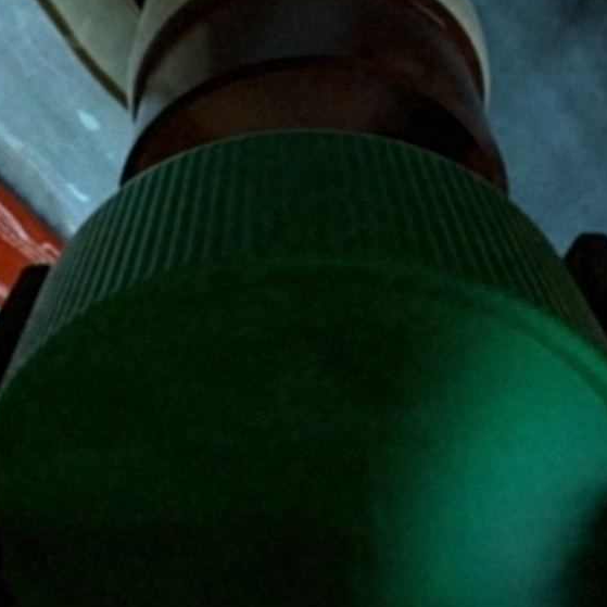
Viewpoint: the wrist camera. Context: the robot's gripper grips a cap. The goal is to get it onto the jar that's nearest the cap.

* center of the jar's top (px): (307, 223)
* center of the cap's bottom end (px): (299, 377)
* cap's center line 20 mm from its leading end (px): (305, 508)
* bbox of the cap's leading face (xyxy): [35, 127, 582, 554]
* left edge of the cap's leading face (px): (39, 382)
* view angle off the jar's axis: 43°
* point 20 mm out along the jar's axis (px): (311, 327)
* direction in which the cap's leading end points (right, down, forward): [0.07, -0.47, 0.88]
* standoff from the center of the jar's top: 27 mm
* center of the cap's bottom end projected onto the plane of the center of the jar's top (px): (295, 227)
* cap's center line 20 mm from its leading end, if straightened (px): (303, 535)
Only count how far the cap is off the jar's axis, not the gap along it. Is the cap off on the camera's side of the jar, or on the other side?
the other side
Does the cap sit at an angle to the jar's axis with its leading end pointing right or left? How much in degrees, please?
left, 1°
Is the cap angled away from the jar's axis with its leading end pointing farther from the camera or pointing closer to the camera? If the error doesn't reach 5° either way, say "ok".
farther
